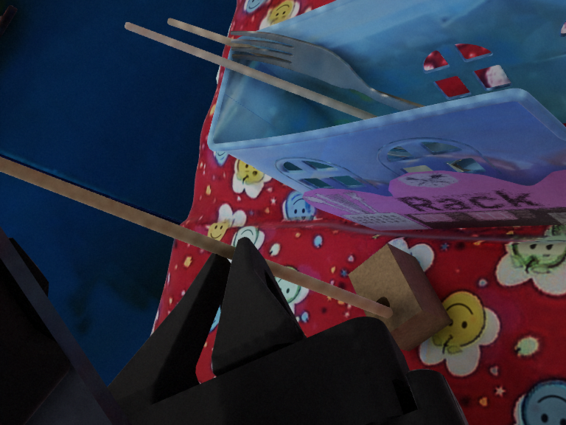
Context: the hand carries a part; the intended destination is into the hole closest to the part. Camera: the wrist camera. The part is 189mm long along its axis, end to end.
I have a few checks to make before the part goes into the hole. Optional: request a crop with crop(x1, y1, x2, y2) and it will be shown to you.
crop(320, 260, 420, 360)
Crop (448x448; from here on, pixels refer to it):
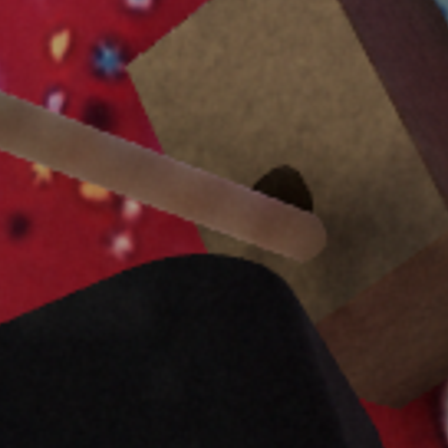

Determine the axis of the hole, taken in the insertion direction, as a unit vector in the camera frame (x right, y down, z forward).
[0.69, 0.33, 0.64]

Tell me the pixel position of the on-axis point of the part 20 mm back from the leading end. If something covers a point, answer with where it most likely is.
(200, 196)

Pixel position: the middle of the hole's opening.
(278, 205)

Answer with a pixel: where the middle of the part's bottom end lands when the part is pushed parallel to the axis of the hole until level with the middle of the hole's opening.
(320, 242)

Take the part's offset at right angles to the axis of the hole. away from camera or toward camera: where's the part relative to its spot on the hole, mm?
toward camera, 6.7 mm

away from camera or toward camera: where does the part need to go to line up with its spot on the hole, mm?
away from camera, 6.7 mm

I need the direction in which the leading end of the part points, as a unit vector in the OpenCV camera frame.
[0.68, 0.34, 0.65]

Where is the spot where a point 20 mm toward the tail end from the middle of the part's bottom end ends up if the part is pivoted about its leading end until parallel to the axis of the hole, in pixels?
(198, 198)

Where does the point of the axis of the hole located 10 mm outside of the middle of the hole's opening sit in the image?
(225, 185)

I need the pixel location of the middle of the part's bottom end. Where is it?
(309, 238)
